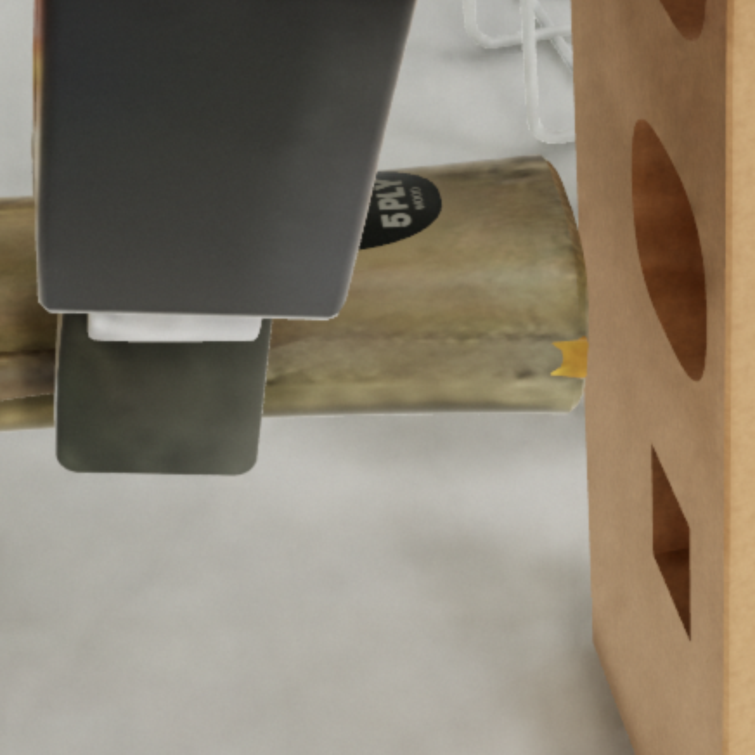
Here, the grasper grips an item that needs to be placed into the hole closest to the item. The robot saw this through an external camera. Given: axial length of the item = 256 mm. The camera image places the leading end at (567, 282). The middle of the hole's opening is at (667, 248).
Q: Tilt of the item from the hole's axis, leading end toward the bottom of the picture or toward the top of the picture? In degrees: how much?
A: down, 6.4°
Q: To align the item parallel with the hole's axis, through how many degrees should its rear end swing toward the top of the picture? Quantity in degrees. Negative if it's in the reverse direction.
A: -6.4
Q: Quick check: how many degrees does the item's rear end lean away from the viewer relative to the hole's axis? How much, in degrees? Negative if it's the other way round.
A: 1.4
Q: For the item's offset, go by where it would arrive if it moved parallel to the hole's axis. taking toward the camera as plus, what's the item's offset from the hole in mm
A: +3.3 mm
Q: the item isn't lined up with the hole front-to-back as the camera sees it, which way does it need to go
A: back, away from the camera
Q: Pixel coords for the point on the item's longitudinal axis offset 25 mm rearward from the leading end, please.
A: (358, 290)
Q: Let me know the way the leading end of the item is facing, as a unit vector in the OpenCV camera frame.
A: [0.99, -0.05, 0.14]
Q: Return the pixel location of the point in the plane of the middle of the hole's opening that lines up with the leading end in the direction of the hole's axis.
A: (676, 265)
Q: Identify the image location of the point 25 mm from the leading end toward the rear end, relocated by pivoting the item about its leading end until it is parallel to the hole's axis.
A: (361, 314)
